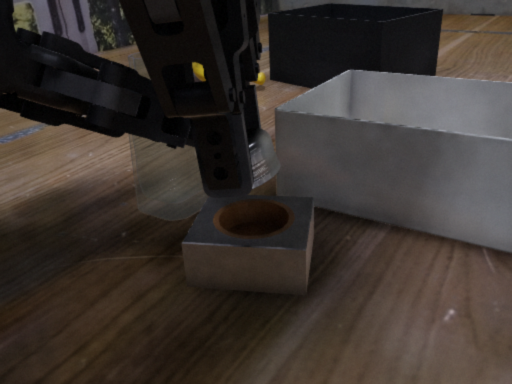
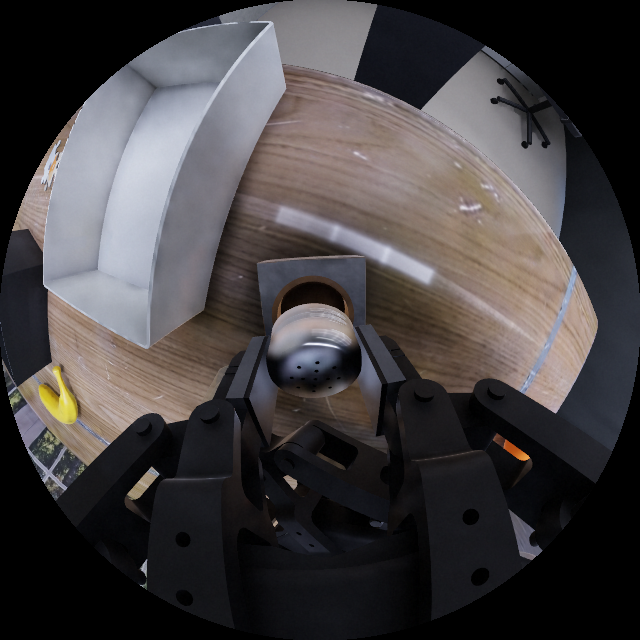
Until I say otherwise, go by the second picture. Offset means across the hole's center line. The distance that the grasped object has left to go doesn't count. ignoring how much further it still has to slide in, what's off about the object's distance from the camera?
it's too far
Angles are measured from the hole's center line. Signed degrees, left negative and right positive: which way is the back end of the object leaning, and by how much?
+2°
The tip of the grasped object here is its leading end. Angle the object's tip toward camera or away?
away
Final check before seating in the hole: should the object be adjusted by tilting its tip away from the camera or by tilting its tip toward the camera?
It should be adjusted by tilting its tip 19° away from the camera.
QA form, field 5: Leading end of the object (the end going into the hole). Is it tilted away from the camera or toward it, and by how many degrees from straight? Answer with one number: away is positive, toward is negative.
-19°
